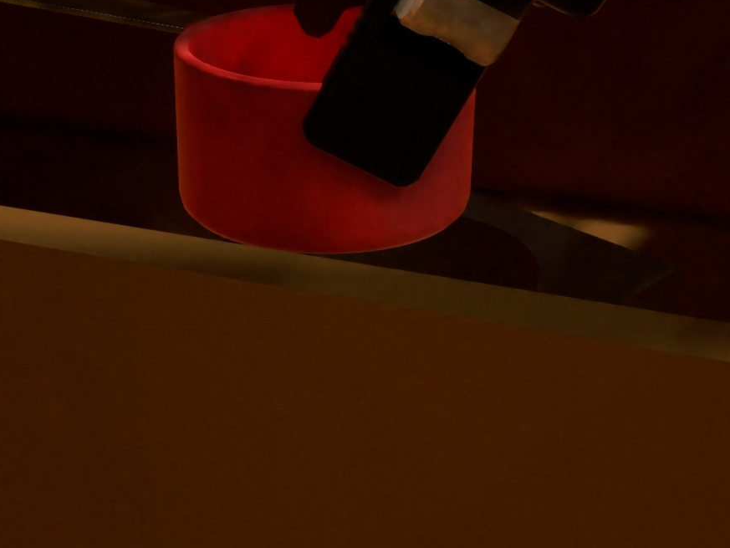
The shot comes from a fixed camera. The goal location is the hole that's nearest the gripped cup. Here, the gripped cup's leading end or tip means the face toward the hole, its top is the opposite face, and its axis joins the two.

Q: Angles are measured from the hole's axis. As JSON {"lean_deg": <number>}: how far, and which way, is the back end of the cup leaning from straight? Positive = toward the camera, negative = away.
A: {"lean_deg": -6}

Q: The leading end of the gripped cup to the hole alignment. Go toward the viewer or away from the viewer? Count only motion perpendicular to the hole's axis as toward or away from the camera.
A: Away

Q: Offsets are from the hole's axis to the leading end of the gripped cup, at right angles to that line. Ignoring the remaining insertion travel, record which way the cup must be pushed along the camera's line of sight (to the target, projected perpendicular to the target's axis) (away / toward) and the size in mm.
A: Away, 19.3 mm
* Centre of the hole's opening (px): (398, 273)
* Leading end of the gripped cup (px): (324, 207)
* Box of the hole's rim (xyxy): [257, 211, 538, 343]
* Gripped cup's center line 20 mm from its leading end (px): (325, 101)
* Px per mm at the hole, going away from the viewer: 2.4
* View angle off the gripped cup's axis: 70°
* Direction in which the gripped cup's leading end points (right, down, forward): [-0.01, 0.92, 0.39]
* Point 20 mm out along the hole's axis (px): (395, 181)
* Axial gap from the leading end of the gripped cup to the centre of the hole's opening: 24.5 mm
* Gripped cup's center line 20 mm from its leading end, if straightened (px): (319, 105)
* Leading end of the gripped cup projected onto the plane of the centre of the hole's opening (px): (330, 324)
